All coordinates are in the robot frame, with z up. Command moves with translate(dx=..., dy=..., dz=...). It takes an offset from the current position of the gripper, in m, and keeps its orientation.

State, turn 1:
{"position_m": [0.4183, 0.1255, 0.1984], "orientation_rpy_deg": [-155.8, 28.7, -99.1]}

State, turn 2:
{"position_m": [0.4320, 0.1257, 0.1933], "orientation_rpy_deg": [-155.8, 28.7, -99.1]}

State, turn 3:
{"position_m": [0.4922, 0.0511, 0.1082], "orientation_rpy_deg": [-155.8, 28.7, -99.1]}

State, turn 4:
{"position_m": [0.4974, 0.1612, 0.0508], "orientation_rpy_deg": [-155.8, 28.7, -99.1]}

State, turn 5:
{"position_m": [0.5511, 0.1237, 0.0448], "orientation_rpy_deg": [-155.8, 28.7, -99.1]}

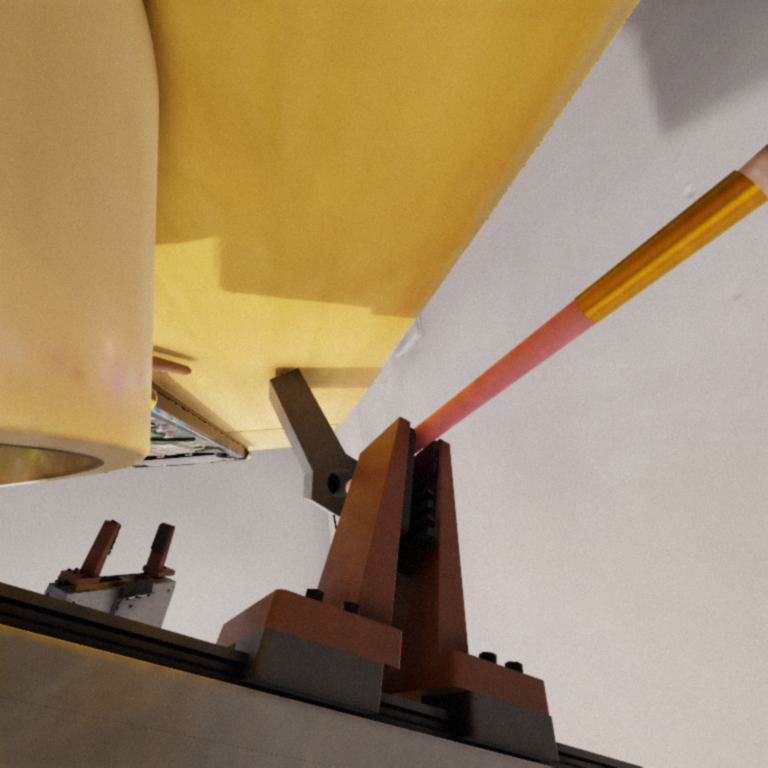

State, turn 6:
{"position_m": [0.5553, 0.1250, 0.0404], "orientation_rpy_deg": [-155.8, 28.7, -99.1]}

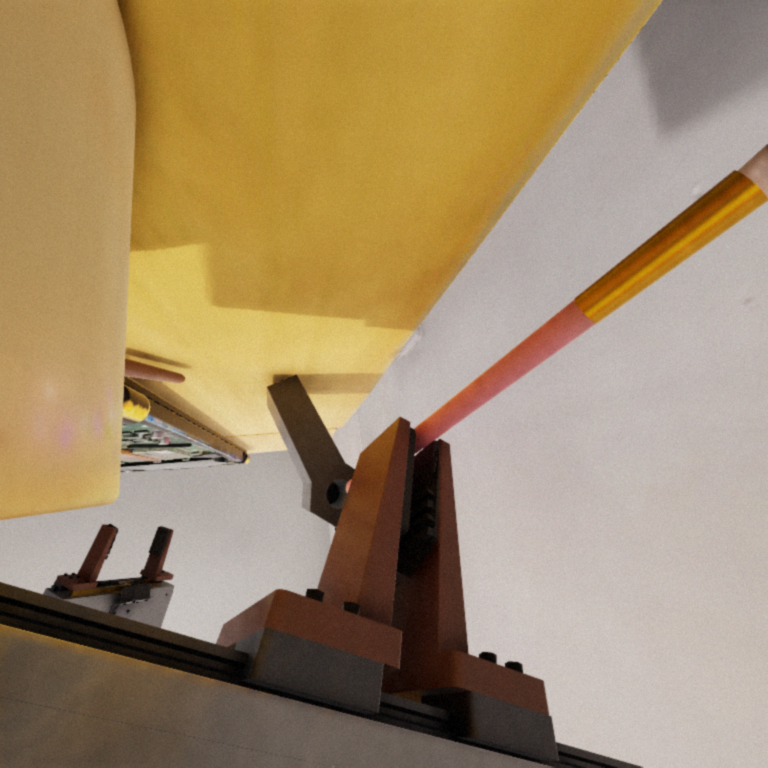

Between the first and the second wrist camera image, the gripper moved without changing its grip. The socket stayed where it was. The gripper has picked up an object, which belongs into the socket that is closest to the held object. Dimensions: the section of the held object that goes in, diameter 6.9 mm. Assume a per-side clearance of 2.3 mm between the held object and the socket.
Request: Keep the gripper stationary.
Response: translate(dx=0.0000, dy=0.0000, dz=0.0000)
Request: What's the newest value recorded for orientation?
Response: [-155.8, 28.7, -99.1]
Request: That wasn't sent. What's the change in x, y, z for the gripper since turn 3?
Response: [0.0631, 0.0739, -0.0678]
